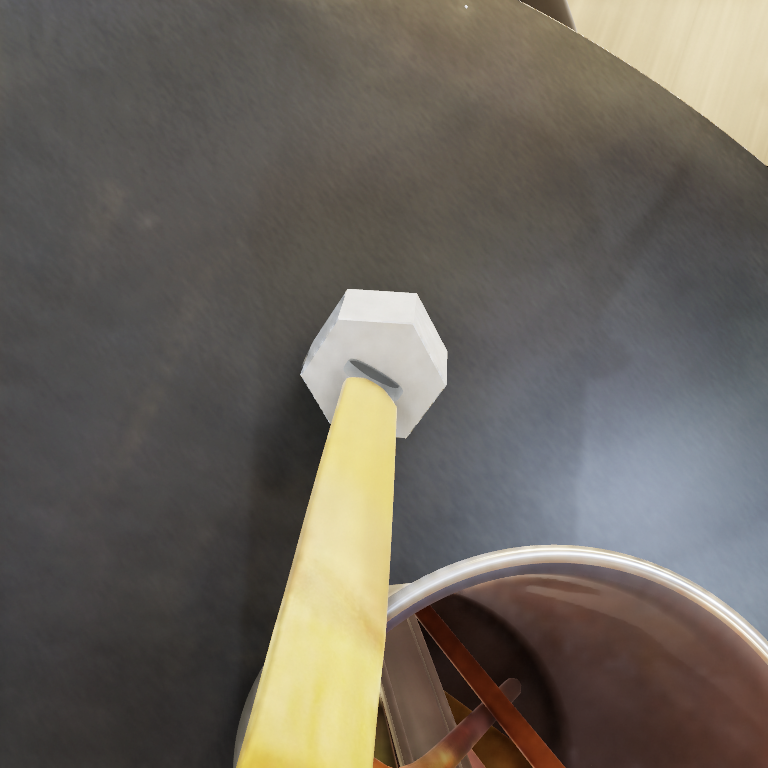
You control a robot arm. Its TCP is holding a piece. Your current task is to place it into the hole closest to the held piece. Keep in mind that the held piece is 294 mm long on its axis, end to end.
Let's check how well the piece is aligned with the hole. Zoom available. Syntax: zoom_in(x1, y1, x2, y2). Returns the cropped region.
zoom_in(260, 290, 470, 500)
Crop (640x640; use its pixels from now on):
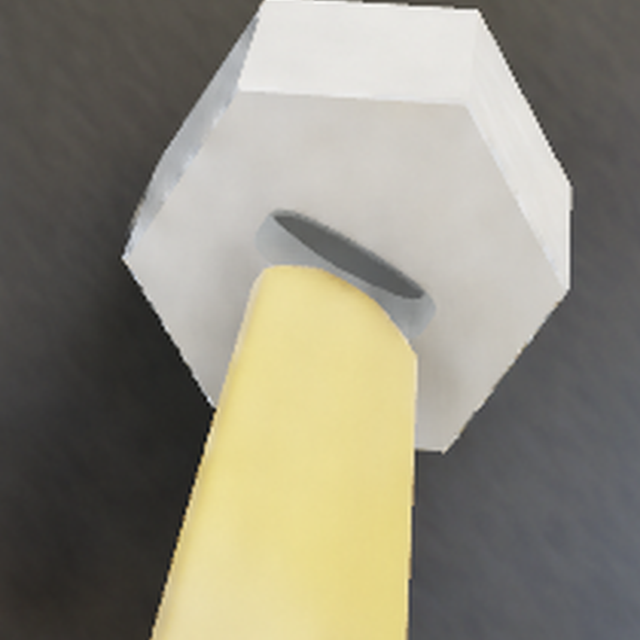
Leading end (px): (337, 306)
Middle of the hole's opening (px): (344, 275)
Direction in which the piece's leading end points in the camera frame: [0.06, -0.37, 0.93]
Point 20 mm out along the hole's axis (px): (329, 356)
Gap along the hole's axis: 4.2 mm
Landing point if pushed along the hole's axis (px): (341, 289)
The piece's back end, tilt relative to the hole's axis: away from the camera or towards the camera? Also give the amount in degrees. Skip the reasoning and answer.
3 degrees towards
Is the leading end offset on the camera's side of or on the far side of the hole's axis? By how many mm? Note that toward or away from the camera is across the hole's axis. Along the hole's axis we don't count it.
1.8 mm to the far side
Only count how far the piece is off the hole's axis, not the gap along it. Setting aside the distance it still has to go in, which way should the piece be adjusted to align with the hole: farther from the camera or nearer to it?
Nearer
